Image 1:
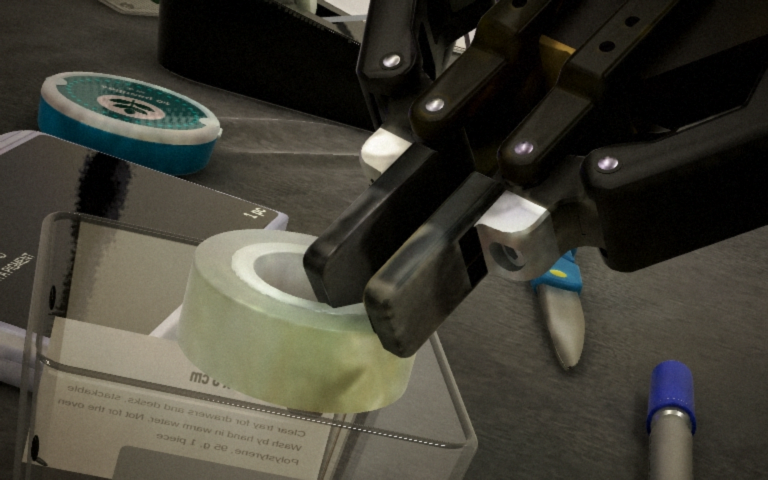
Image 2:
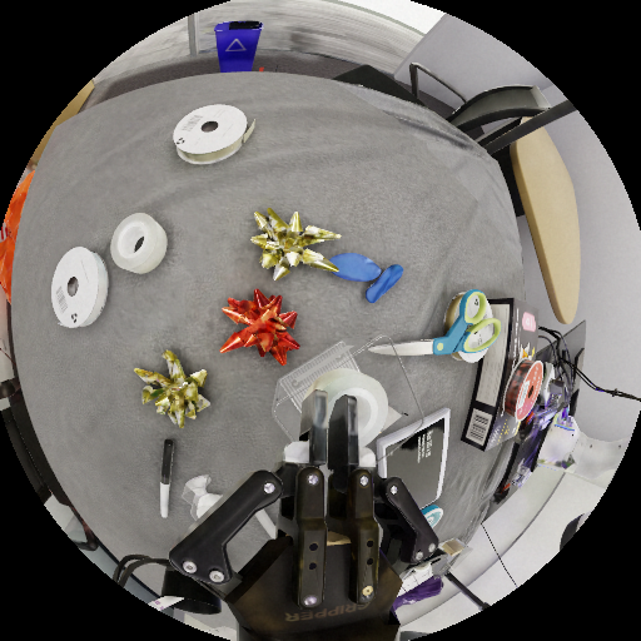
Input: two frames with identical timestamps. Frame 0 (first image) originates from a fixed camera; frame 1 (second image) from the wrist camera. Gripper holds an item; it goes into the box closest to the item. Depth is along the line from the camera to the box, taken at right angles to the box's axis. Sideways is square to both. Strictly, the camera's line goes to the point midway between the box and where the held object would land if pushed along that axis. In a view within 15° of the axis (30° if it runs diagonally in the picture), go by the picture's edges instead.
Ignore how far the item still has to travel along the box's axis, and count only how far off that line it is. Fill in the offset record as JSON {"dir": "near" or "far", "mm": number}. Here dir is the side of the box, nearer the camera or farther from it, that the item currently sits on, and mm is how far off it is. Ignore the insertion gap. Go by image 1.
{"dir": "near", "mm": 22.4}
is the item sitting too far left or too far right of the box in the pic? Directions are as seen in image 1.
too far right
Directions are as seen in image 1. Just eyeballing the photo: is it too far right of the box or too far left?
It's too far right.
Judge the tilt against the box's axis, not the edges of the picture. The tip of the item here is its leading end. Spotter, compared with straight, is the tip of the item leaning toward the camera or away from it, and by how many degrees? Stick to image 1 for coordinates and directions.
Away from the camera, 3°
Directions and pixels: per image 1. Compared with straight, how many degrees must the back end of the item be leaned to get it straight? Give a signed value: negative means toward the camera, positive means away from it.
+3°
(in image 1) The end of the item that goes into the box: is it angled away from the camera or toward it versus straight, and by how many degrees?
Away from the camera, 3°
